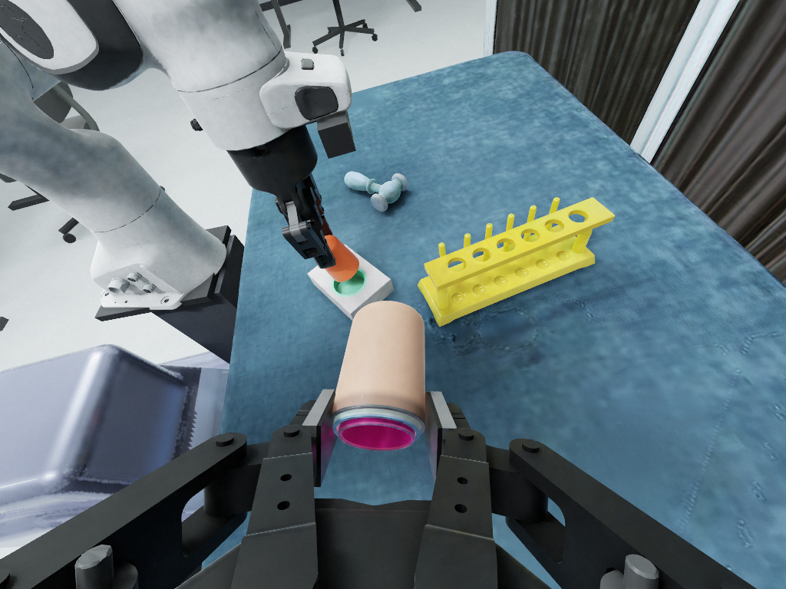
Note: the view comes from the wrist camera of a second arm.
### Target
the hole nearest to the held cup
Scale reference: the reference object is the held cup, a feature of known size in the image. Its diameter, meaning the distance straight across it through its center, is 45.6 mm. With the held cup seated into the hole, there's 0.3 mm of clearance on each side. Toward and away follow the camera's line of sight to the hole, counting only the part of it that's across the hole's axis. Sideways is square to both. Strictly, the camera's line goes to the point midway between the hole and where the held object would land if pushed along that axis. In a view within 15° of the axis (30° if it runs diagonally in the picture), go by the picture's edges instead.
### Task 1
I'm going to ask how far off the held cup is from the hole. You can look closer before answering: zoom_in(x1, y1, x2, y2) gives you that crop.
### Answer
zoom_in(310, 220, 410, 320)
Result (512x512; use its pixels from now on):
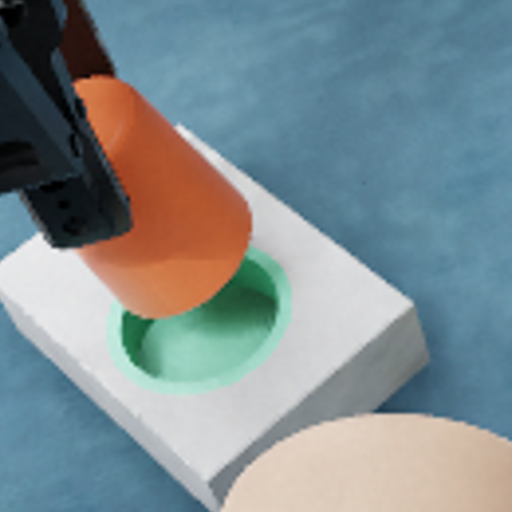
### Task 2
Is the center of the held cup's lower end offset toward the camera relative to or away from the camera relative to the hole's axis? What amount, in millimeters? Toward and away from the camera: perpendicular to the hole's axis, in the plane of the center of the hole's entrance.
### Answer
10.1 mm away
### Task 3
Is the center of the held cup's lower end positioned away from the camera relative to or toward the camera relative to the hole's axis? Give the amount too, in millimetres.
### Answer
10.1 mm away
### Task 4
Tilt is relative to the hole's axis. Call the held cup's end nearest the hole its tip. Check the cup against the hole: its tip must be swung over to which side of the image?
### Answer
Left
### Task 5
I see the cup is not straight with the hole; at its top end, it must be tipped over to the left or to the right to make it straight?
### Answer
It must be tipped to the right.
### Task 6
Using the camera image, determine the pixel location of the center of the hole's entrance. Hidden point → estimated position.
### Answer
(198, 315)
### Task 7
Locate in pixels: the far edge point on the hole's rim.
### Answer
(173, 260)
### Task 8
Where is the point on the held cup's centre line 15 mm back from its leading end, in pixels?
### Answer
(152, 218)
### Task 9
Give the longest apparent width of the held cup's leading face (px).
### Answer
164
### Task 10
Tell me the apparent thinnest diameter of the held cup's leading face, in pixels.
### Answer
110
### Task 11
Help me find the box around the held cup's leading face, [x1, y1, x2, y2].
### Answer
[111, 181, 253, 318]
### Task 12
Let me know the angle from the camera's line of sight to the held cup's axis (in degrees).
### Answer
48
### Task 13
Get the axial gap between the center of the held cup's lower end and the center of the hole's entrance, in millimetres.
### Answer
17.1
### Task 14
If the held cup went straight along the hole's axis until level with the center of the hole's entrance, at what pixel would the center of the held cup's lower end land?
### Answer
(198, 285)
